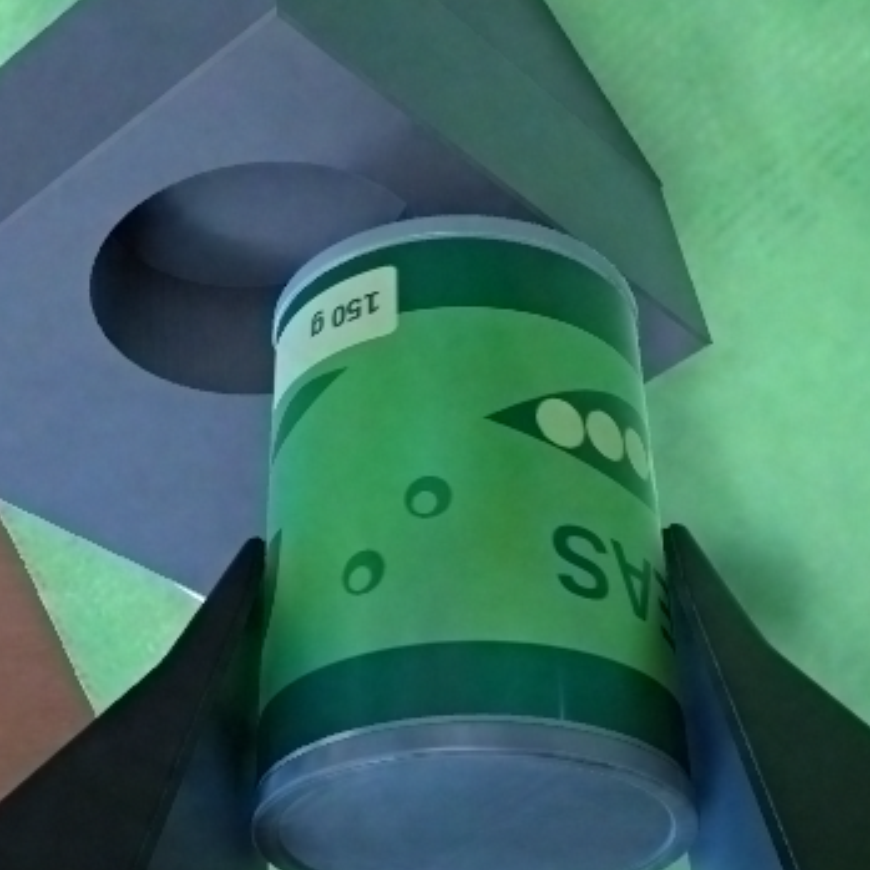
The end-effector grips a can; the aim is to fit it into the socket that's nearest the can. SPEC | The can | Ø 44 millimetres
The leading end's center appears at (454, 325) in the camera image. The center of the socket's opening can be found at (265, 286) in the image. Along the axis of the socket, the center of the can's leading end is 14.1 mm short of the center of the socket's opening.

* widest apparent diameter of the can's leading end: 362 px
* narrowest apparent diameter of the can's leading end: 209 px
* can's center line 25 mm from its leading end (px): (461, 510)
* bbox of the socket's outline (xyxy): [89, 161, 436, 394]
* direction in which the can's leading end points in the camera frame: [0.00, -0.75, 0.66]
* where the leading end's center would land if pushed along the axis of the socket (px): (438, 241)
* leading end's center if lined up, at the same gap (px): (273, 371)
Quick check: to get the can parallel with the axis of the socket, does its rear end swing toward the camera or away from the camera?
toward
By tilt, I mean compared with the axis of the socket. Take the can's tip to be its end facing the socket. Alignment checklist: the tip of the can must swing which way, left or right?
left
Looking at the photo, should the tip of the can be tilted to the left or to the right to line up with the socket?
To the left.
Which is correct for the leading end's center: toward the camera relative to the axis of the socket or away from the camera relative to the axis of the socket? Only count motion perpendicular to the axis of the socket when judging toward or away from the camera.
toward
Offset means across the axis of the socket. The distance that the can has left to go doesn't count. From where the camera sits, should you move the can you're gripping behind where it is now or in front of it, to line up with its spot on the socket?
Behind
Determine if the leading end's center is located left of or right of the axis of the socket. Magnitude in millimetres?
right, 22.7 mm
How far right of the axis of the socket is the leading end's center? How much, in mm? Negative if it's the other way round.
22.7
